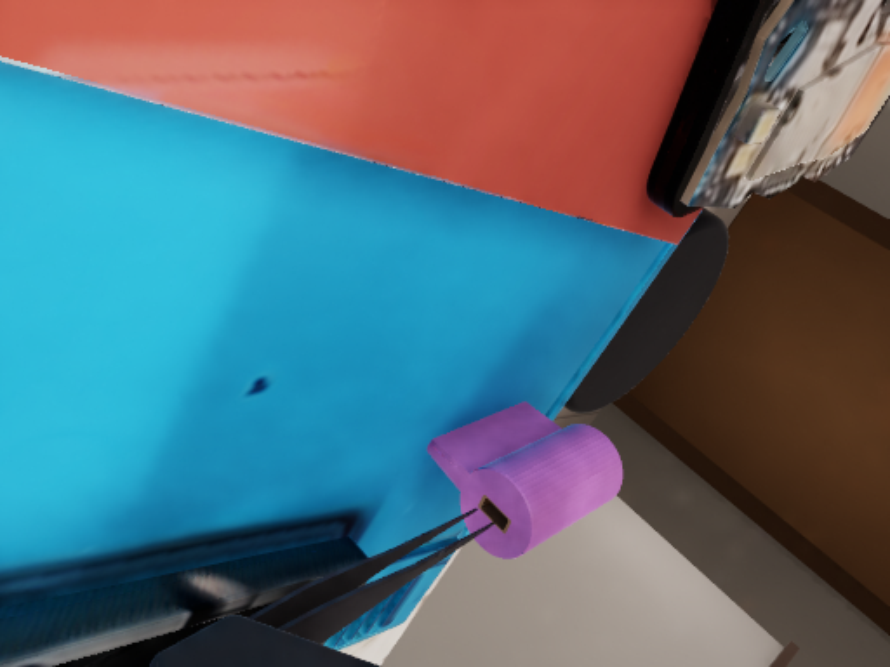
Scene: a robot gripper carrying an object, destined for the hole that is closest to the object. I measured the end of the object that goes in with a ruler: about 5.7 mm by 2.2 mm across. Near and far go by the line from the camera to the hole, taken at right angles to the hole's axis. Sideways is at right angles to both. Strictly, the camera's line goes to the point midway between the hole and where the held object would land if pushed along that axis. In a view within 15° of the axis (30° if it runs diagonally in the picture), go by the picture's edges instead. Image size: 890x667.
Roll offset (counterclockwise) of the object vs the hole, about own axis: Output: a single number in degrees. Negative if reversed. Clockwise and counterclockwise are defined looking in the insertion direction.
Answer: +6

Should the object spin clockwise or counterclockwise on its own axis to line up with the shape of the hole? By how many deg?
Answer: Clockwise, 6°

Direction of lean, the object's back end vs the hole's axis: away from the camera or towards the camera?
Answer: Towards

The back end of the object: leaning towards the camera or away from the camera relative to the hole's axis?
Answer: Towards
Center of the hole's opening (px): [494, 514]
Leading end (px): [485, 516]
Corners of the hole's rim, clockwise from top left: [486, 497], [508, 520], [502, 531], [480, 508]
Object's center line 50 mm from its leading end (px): [299, 624]
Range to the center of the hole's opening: 17.2 cm
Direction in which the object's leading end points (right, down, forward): [0.62, -0.17, 0.76]
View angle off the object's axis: 42°
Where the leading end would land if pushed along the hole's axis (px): [494, 511]
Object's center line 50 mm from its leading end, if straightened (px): [282, 625]
